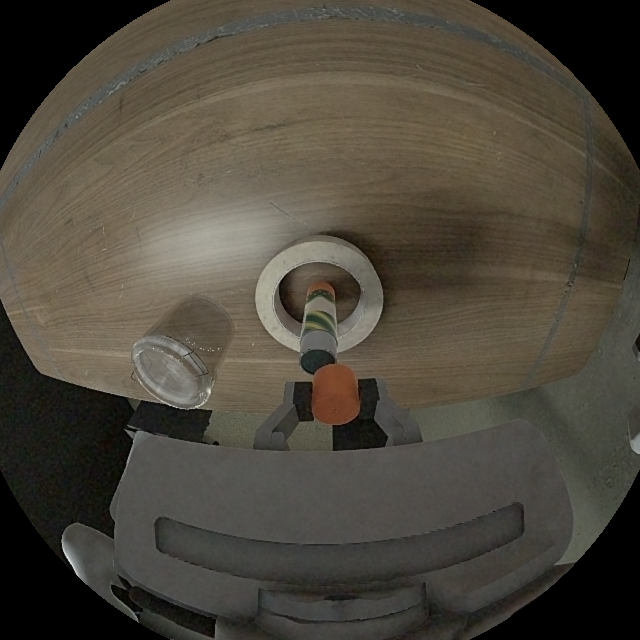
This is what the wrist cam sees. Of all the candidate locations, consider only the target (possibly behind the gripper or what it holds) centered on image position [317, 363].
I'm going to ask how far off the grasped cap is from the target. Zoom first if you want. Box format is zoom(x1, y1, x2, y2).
zoom(250, 330, 380, 460)
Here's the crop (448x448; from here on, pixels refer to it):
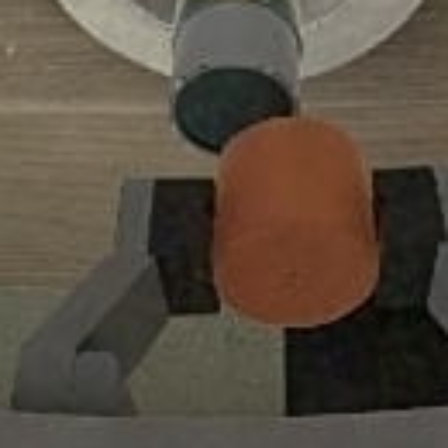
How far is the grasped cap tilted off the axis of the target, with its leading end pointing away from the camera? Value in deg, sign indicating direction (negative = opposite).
5
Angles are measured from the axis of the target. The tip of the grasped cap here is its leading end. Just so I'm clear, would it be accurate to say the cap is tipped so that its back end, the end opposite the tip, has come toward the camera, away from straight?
Yes
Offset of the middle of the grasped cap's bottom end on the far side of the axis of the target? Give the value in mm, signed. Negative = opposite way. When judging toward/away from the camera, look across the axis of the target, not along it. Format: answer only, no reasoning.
5
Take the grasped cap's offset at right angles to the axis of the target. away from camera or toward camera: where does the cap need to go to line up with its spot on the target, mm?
toward camera, 5 mm
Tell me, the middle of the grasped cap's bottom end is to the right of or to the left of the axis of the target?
Right
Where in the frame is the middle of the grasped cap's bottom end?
(290, 176)
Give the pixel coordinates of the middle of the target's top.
(234, 113)
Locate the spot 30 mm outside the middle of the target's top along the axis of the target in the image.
(228, 241)
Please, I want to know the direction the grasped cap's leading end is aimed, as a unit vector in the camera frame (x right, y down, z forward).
[0.02, -0.45, 0.89]
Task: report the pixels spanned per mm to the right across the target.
5.5
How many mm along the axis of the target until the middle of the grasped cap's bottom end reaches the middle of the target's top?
11 mm
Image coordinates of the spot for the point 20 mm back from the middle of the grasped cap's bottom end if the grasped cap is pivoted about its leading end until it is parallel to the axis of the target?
(292, 265)
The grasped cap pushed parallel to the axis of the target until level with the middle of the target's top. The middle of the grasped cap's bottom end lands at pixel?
(289, 132)
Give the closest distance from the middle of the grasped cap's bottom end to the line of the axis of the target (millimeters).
11 mm
